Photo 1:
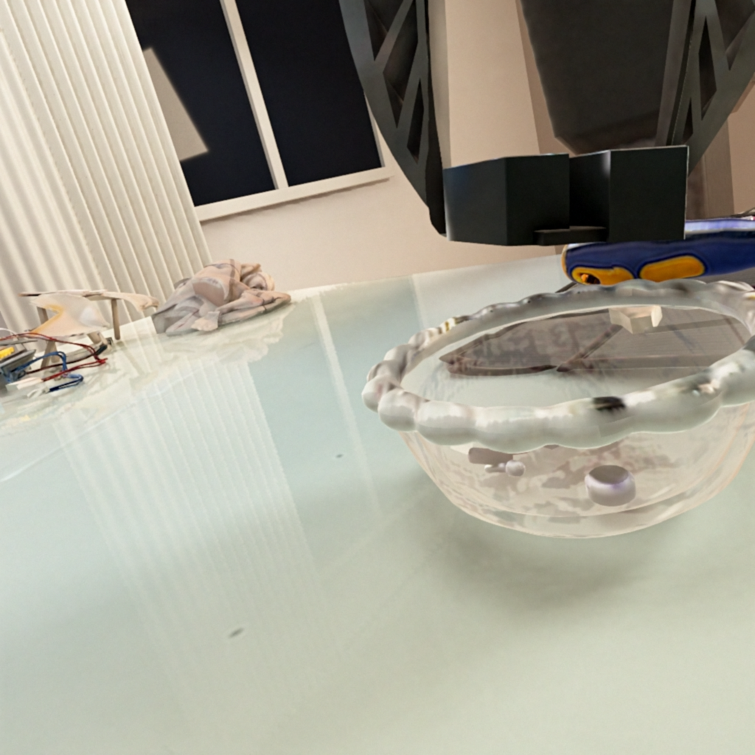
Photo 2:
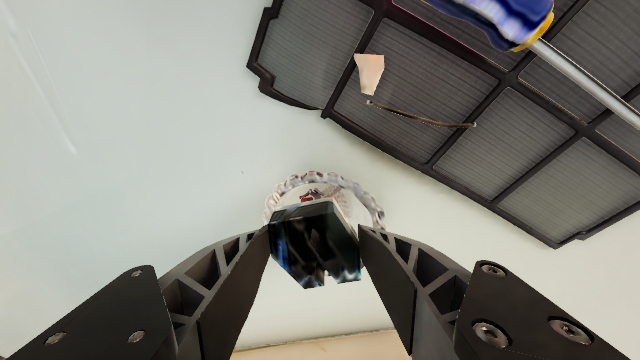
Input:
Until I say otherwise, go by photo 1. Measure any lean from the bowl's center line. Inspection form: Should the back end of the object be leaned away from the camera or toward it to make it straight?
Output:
The back end should be leaned 3° toward the camera.
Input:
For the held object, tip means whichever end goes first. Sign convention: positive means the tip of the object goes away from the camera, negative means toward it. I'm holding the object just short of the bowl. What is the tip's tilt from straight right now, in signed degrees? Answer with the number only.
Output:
-3
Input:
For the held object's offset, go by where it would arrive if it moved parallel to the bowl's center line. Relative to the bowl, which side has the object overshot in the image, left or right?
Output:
Right
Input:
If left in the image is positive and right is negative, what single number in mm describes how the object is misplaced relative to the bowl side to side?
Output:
-1.2 mm
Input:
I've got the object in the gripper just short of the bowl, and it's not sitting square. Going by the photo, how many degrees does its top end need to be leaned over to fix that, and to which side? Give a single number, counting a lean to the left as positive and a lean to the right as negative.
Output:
11°
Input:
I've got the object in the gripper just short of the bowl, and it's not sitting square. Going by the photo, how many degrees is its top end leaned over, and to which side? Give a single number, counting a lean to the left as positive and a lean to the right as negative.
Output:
-11°
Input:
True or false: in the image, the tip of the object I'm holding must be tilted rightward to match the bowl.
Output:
True
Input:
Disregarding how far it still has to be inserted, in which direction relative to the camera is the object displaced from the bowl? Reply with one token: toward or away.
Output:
away
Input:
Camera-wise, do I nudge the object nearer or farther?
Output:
nearer
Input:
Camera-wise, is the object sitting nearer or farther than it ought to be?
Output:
farther
